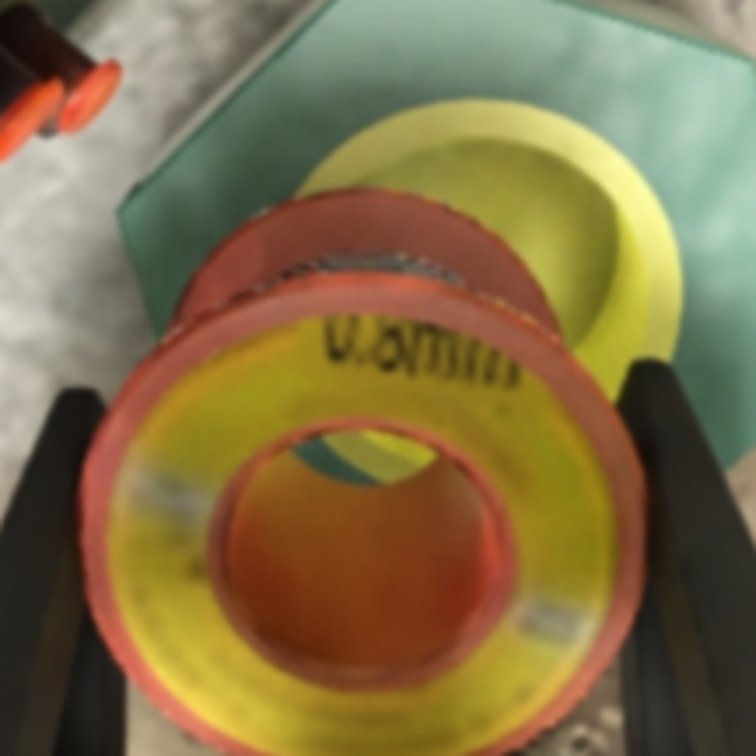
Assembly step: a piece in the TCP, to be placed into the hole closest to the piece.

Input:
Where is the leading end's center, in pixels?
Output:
(366, 392)
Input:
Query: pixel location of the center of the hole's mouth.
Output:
(476, 312)
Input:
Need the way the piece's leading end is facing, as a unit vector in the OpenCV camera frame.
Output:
[-0.02, -0.20, 0.98]
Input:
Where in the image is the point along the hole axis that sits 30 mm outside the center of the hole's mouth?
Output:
(489, 406)
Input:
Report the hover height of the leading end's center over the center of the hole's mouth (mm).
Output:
29 mm
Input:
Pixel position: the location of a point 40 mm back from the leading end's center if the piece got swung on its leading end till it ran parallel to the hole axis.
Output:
(352, 583)
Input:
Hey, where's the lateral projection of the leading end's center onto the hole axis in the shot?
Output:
(488, 402)
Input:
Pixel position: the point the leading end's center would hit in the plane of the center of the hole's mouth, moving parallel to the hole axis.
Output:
(372, 303)
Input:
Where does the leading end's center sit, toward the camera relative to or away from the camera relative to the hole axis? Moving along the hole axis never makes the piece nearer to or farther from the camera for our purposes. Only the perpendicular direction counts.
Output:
toward
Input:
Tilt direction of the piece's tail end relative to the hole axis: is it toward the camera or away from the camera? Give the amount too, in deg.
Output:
toward, 6°
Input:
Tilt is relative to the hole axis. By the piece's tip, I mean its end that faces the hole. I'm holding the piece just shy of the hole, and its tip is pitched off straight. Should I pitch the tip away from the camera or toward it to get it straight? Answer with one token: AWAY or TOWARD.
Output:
TOWARD
